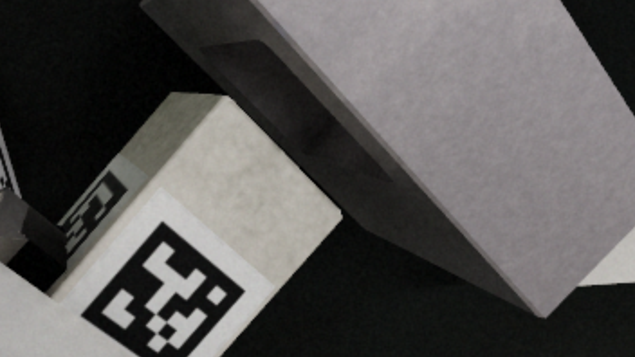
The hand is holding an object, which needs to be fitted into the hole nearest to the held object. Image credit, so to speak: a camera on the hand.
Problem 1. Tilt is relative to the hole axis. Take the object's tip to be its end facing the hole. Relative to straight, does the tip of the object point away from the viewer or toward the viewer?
away
